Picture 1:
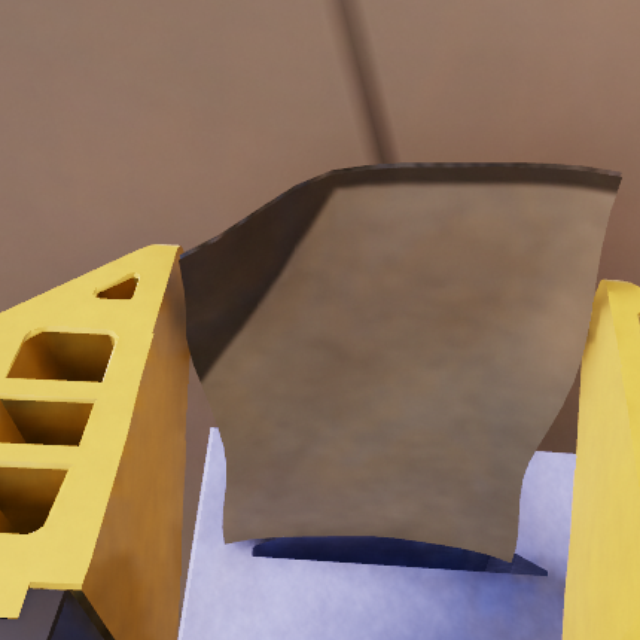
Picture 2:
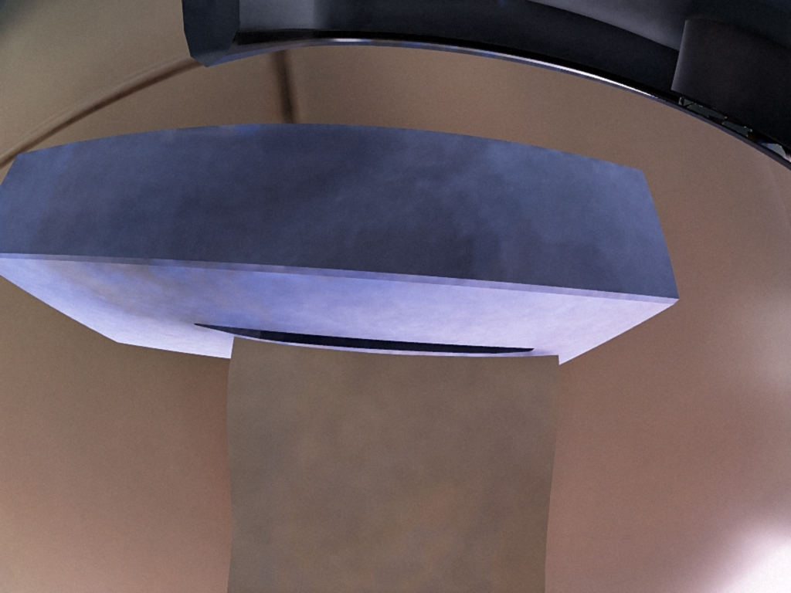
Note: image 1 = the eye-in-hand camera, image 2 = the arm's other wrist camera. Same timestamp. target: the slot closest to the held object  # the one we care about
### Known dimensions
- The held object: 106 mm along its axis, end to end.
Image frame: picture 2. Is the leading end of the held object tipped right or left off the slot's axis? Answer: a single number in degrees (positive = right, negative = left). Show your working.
Leading end at (399, 349)
30 mm back along its center line: (387, 527)
If it were straight, that would be at (389, 527)
The difference has a component of 1.9 px left
At about 6.31 px/mm, that's 1.9 / 6.31 = 0.3 mm
Its back end leans asin(0.3 / 30) = 1° that way, so its leading end points right
Final answer: 1

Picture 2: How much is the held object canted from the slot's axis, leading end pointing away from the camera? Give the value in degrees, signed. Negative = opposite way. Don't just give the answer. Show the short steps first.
If it were straight, the held object would be seen about 76° from end-on
It's seen about 75° from end-on
Its back end leans 76 - 75 = 1° towards the camera, so its leading end points away from the camera
Final answer: 1

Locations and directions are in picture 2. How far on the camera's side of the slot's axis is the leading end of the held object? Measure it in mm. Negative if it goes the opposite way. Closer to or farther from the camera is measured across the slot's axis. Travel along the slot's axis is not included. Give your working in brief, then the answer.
Picture 2: leading end at (399, 349), slot at (361, 343)
Picture 1: leading end at (369, 544), slot at (401, 551)
Let g be the gap along the axis, d the offset away from picture 2's camera, and s the offset to the right in picture 2
s ≈ 6.5 mm
In picture 2 it looks 0.4 mm out along the axis: 0.97 g + 0.25 d - 0.01 s = 0.4
In picture 1 it looks 0.3 mm out along the axis: 0.44 g + 0.89 d - 0.11 s = 0.3
Solving: g = 0.2 mm, d = 1.0 mm
Final answer: -1.0

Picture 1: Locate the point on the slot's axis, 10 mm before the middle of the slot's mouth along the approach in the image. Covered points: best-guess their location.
(405, 528)

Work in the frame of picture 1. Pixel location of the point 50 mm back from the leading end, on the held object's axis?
(387, 410)

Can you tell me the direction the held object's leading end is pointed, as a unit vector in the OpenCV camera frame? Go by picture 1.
[-0.10, 0.50, 0.86]

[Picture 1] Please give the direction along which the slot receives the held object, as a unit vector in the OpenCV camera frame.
[-0.09, 0.52, 0.85]

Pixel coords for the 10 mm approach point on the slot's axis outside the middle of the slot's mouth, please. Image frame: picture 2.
(356, 403)

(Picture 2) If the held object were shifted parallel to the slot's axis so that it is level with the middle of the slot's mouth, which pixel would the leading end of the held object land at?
(399, 347)

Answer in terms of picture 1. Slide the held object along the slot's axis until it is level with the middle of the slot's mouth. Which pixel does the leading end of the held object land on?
(369, 544)
